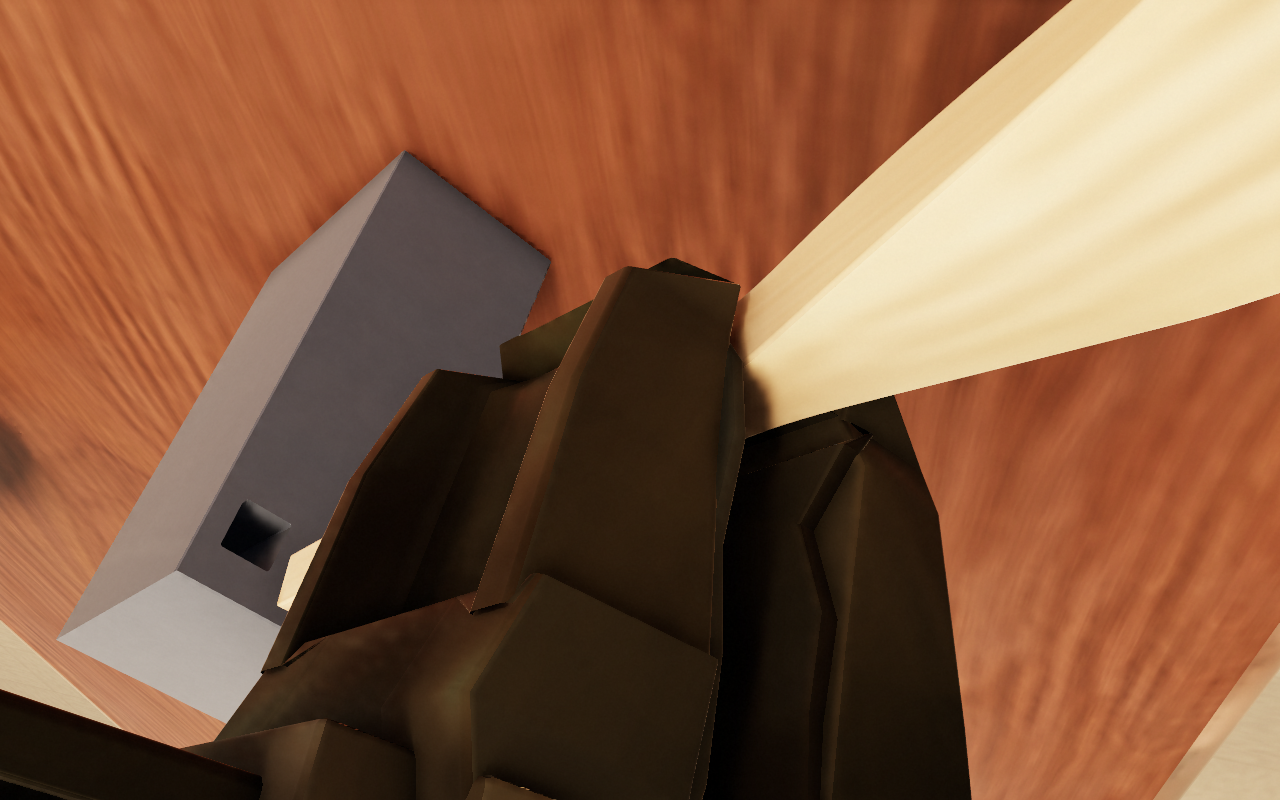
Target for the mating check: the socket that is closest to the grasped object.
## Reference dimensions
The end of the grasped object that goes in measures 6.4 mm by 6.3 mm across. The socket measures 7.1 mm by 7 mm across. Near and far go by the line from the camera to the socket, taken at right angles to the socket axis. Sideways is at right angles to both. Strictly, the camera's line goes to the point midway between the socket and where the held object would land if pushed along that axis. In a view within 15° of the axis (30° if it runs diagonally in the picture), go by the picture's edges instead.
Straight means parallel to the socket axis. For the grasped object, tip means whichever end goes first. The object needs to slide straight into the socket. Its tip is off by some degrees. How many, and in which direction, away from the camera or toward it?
2 degrees, toward the camera.

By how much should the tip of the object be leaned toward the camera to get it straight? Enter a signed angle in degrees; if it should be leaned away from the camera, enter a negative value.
-2°

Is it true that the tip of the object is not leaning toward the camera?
No

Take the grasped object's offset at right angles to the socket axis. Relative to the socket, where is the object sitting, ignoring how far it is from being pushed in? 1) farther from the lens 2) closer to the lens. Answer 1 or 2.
2

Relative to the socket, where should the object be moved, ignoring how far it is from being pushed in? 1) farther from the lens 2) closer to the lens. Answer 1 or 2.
1

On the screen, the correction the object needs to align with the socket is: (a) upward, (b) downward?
(a) upward

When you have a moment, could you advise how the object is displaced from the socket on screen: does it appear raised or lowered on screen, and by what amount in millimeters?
Lowered, 8 mm

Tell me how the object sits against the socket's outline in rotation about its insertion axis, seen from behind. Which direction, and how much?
Counterclockwise, 9 degrees

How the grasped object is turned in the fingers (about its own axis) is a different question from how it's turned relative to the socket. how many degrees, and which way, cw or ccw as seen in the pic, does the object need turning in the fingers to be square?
2° cw

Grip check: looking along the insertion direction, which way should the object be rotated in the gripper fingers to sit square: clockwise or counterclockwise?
Clockwise
